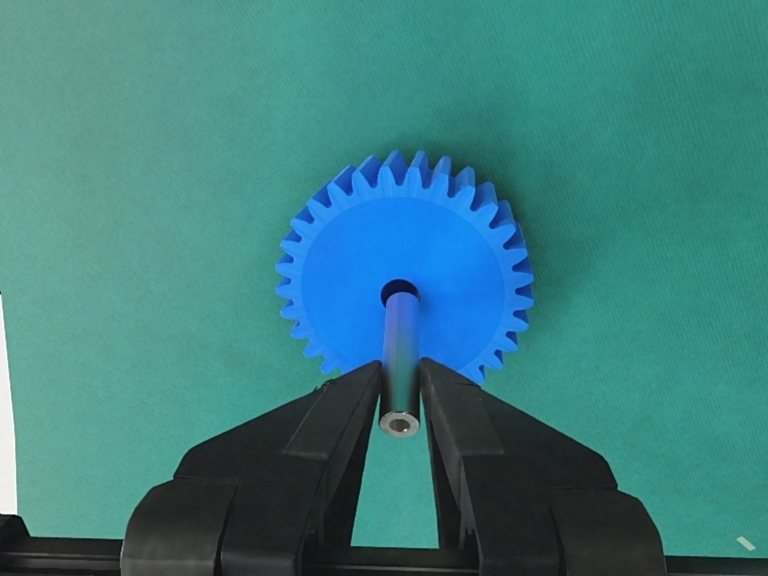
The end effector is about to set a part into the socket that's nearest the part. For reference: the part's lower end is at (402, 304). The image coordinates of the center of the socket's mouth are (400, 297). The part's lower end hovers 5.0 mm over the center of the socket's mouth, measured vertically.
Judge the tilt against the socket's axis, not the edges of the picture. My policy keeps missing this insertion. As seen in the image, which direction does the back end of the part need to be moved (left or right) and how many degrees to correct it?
Left, 8 degrees
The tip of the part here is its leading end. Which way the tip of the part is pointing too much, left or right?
It points too much to the left.
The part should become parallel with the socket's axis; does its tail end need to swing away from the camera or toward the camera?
Toward
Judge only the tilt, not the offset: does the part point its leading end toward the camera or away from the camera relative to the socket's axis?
Toward
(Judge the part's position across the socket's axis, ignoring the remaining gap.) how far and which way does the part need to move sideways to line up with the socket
2 mm left
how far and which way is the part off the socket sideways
2 mm right
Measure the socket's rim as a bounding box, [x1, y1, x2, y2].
[381, 280, 418, 313]
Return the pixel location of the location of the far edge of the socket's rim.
(395, 313)
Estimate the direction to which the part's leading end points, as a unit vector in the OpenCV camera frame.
[0.05, -0.62, 0.78]
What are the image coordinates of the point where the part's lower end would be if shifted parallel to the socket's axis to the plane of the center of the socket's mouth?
(404, 298)
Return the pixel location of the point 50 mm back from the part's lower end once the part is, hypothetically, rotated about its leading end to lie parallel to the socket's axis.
(382, 383)
